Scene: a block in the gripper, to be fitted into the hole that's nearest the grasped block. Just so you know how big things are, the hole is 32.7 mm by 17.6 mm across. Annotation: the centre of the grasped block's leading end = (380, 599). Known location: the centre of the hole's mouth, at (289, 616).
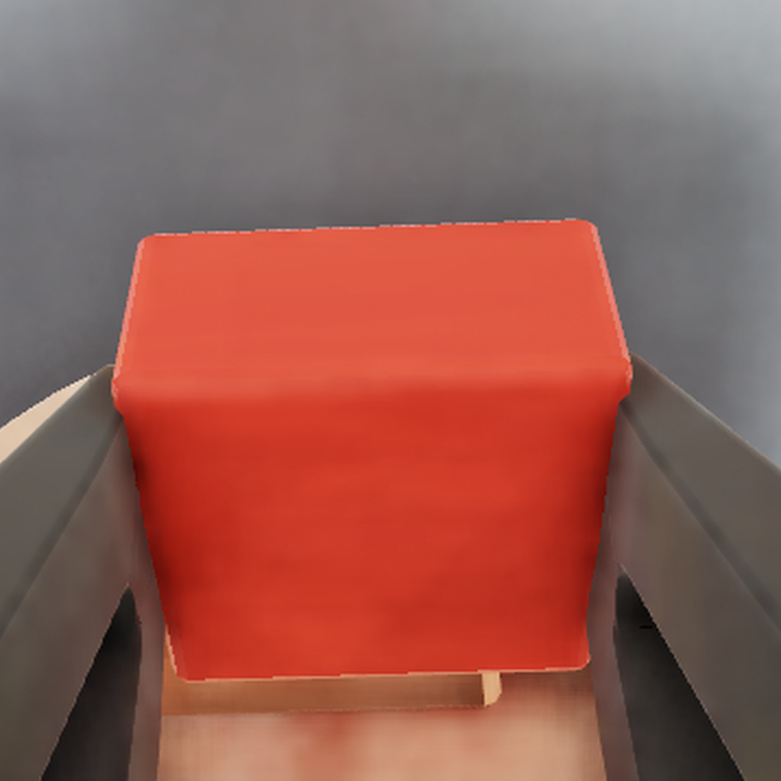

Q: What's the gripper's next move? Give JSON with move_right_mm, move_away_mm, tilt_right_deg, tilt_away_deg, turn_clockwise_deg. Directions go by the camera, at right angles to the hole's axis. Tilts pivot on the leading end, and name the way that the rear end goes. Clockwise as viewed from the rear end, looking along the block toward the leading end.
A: {"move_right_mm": -7.2, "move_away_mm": 3.1, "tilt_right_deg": -1, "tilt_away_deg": -1, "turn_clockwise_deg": 0}
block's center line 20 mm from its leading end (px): (373, 410)
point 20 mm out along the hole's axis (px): (267, 445)
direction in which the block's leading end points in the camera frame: [0.03, 0.75, 0.66]
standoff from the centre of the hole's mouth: 5 mm
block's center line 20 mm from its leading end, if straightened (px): (370, 415)
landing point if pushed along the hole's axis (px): (382, 639)
